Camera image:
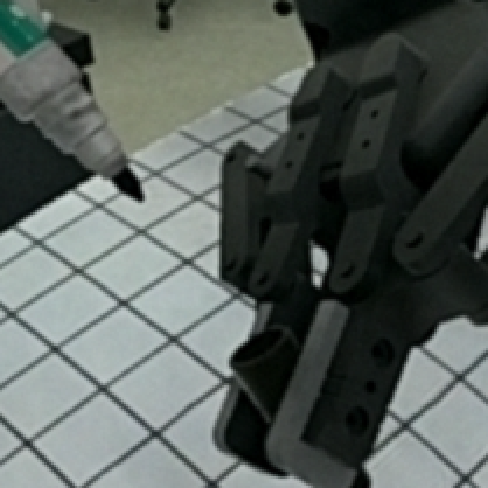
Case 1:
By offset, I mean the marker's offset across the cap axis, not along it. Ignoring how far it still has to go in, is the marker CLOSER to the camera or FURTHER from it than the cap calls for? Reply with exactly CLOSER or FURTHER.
CLOSER
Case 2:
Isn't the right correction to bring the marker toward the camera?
No
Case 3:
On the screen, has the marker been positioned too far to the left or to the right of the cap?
It has been positioned too far to the left.
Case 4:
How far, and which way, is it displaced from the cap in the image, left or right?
1.8 mm left
